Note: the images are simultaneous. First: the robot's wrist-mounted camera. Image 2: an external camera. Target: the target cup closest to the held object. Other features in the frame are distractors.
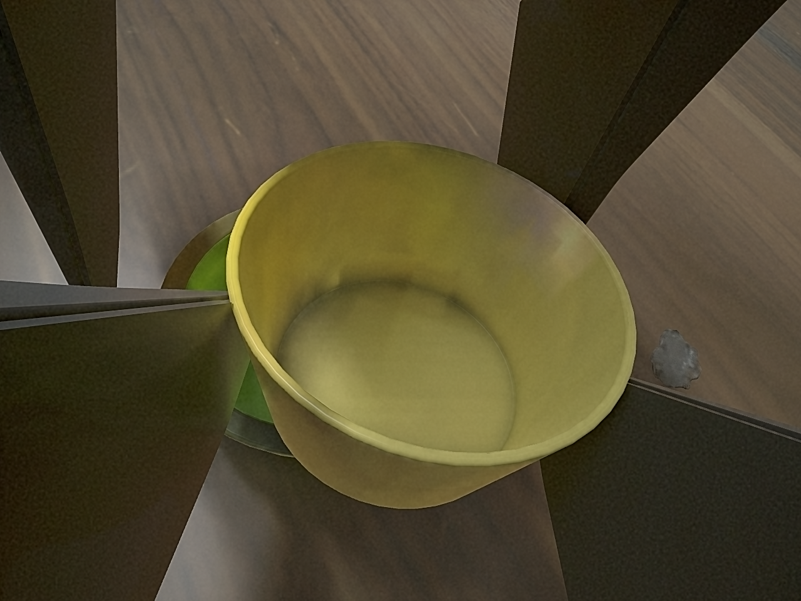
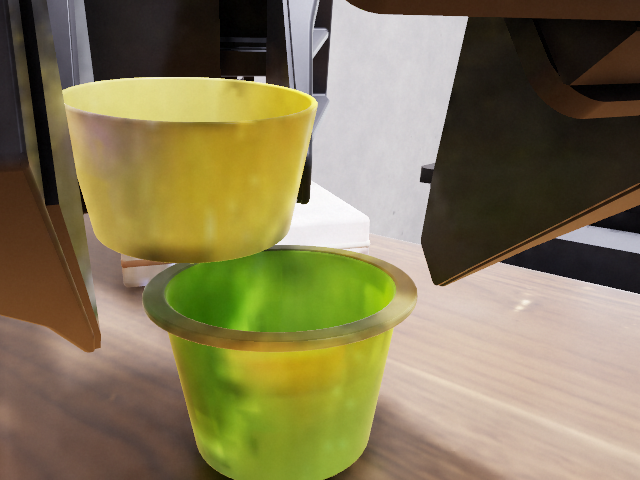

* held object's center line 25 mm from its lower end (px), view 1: [435, 280]
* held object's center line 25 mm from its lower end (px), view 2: [191, 110]
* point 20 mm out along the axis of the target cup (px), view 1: [321, 246]
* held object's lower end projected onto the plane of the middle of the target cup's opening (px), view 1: [386, 399]
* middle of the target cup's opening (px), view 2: [281, 282]
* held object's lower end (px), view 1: [397, 378]
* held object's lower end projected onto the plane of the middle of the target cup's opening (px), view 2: [197, 264]
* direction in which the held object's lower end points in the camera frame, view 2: [-0.06, 0.92, 0.39]
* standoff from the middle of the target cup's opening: 9.8 mm
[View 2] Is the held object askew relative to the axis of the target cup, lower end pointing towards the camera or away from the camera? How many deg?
away, 7 degrees
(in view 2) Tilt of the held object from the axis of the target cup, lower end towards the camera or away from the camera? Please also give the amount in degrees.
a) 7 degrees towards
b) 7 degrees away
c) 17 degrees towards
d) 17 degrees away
b
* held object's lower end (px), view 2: [195, 223]
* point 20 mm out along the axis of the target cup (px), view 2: [280, 188]
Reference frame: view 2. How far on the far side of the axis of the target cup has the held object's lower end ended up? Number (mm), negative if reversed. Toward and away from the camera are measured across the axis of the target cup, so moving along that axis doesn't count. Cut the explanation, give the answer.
14.0
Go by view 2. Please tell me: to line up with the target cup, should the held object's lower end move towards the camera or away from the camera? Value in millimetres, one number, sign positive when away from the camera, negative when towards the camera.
-14.0
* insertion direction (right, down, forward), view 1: [-0.21, 0.51, 0.83]
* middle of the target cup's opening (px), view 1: [312, 308]
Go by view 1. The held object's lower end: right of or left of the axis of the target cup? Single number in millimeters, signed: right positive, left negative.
18.0
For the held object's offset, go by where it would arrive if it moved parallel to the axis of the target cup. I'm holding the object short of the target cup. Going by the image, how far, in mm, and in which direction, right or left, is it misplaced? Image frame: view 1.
18.0 mm, right
